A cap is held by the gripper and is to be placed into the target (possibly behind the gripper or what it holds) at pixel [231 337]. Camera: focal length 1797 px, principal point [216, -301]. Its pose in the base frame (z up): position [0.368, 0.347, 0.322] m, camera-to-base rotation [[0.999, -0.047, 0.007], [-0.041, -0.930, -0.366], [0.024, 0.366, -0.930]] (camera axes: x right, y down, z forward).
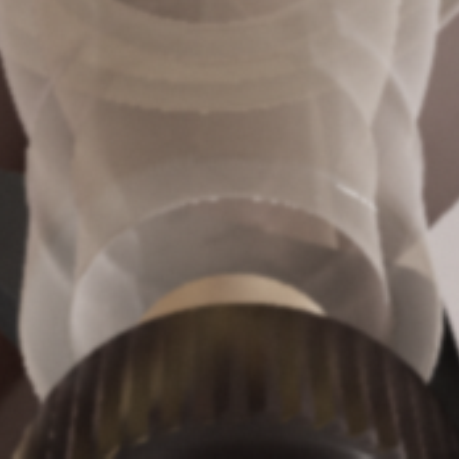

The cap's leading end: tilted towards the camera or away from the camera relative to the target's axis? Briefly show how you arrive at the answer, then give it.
If it were straight, the cap would be seen about 42° from end-on
It's seen about 32° from end-on
Its tail end leans 42 - 32 = 10° towards the camera, so its leading end points away from the camera
So: Away

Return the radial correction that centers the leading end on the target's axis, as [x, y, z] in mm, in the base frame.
[-0.1, -1.6, 0.0]

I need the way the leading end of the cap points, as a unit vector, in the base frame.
[0.00, -0.17, -0.98]

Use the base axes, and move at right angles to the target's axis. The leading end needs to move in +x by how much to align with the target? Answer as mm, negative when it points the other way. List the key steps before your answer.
Move right ≈ -0.1 mm, along [1.00, 0.00, 0.00]
Move away from the camera ≈ 1.6 mm, along [0.00, -1.00, 0.00]
x: -0.1 × 1.0 + 1.6 × 0.0 = -0.1 mm
So: -0.1

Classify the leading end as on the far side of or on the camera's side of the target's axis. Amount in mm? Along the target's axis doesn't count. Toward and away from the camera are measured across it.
Camera's side, 1.6 mm

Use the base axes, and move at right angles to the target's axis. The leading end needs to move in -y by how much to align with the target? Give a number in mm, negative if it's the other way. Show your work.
Move right ≈ -0.1 mm, along [1.00, 0.00, 0.00]
Move away from the camera ≈ 1.6 mm, along [0.00, -1.00, 0.00]
y: -0.1 × 0.0 + 1.6 × -1.0 = -1.6 mm
So: 1.6
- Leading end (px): [234, 370]
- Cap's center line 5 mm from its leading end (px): [236, 414]
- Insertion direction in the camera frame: [-0.02, -0.37, 0.93]
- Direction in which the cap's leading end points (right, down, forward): [-0.01, -0.20, 0.98]
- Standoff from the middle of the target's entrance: 5.1 mm
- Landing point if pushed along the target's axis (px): [231, 318]
